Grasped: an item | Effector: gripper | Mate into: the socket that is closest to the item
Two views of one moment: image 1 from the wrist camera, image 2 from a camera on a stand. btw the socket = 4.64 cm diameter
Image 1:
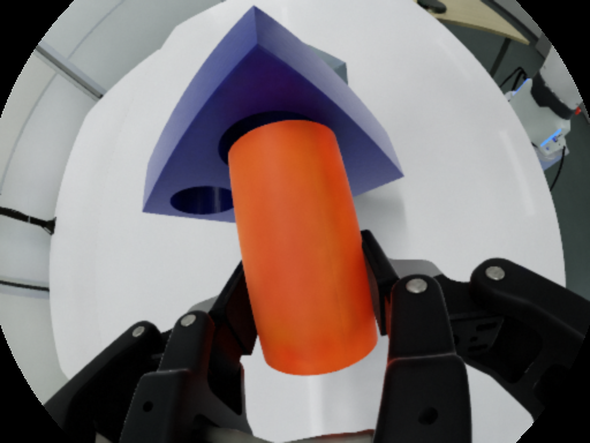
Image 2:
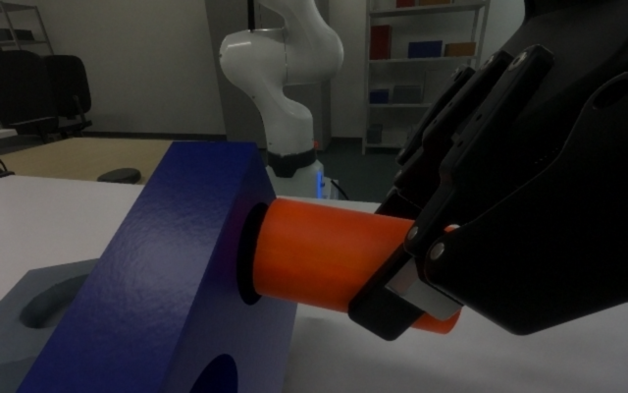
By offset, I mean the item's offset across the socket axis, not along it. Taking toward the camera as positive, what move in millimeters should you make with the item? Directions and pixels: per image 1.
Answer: -2.4 mm
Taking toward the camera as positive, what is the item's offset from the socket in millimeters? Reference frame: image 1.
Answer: 2.4 mm
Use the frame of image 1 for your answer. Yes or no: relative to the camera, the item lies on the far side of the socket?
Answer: No
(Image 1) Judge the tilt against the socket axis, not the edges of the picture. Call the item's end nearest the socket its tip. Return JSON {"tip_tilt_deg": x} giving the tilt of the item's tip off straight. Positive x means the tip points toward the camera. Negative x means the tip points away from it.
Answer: {"tip_tilt_deg": 7}
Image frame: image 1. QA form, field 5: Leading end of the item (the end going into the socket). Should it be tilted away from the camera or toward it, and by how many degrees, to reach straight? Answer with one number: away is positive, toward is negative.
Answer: 7°
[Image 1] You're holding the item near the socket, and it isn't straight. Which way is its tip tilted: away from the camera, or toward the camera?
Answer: toward
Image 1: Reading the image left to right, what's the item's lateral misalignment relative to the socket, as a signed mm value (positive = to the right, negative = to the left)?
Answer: +4.4 mm
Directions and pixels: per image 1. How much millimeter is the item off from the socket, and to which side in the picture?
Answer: 4.4 mm to the right
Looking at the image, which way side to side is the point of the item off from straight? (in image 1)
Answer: Left
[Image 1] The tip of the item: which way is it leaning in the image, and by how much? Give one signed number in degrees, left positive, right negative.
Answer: 2°
